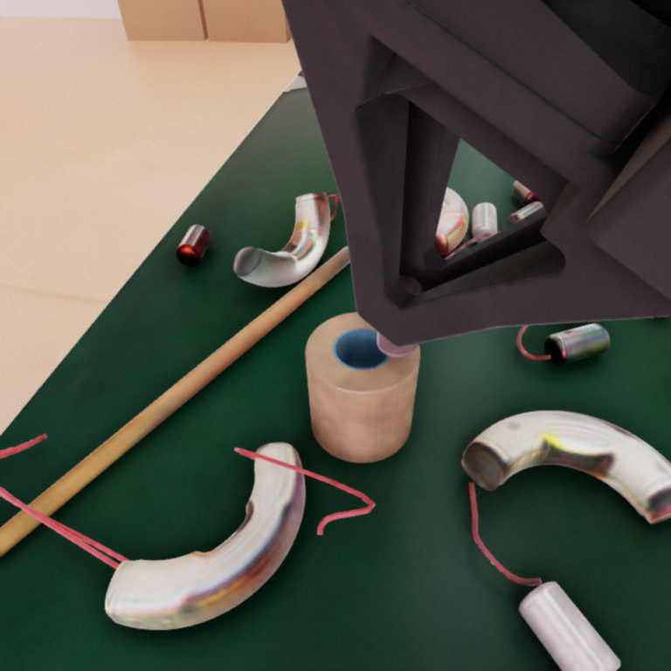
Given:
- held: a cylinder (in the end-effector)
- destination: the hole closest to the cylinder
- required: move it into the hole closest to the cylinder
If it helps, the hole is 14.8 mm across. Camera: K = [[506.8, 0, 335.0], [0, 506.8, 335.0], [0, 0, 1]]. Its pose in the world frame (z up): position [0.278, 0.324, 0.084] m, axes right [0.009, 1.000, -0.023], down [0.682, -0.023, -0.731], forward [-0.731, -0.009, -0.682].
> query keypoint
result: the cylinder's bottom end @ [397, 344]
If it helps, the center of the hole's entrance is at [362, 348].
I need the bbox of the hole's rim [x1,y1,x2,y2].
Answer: [335, 330, 389, 368]

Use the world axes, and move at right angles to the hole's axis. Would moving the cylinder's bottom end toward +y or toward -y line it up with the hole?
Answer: -y

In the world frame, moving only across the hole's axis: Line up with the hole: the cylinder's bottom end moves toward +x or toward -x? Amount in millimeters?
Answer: -x, 3 mm

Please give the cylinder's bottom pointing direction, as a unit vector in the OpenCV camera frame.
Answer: [0.04, 0.74, 0.67]

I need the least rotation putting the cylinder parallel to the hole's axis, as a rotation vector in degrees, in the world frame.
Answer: [-1, 1, 0]

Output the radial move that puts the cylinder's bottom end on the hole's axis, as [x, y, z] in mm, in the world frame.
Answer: [-3.4, -9.0, 0.0]

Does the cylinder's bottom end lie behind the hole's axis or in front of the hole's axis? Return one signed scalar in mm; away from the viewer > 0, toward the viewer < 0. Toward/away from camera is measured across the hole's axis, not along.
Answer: -2

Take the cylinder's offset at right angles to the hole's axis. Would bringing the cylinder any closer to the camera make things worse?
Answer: Yes

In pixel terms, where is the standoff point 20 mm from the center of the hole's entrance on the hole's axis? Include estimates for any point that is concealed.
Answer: [363, 290]

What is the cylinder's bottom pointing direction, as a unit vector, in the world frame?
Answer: [0.02, 0.02, -1.00]

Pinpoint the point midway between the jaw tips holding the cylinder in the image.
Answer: [393, 313]

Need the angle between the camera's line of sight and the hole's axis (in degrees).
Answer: 46 deg

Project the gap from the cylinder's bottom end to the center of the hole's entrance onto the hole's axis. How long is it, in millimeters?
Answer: 4 mm
